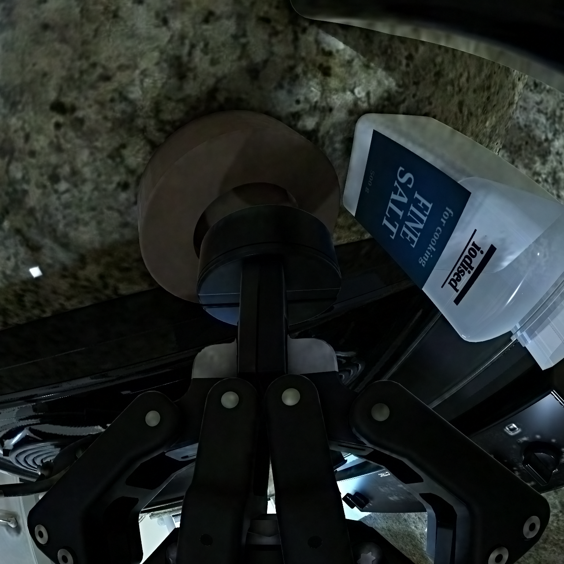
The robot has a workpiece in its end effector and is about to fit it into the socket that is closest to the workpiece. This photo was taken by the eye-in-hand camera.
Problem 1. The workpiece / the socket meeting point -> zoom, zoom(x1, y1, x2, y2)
zoom(130, 120, 390, 380)
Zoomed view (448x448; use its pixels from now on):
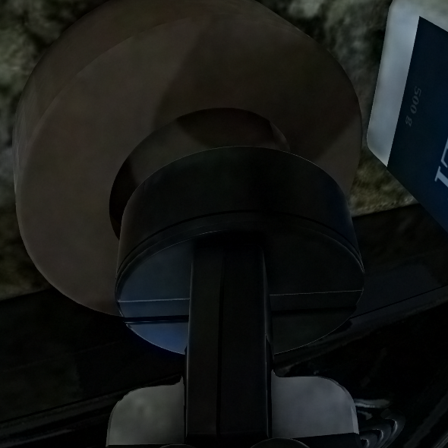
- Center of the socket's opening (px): (205, 195)
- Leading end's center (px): (236, 230)
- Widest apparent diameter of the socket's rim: 195 px
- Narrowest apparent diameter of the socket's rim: 145 px
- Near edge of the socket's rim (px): (163, 124)
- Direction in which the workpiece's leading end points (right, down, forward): [-0.09, -0.83, 0.55]
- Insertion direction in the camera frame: [-0.41, -0.70, 0.59]
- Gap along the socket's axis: 24 mm
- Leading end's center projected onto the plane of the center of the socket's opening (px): (202, 175)
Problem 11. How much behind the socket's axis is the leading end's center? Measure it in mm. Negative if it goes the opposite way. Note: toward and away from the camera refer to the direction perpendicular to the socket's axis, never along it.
-7
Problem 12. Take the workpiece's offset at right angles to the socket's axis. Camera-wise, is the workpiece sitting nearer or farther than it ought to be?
nearer
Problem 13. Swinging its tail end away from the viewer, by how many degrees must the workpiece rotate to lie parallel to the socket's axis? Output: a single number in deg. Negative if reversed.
0
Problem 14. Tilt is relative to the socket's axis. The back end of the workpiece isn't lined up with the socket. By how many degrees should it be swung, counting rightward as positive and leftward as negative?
+20°
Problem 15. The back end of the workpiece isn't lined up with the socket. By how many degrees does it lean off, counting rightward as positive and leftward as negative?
-20°
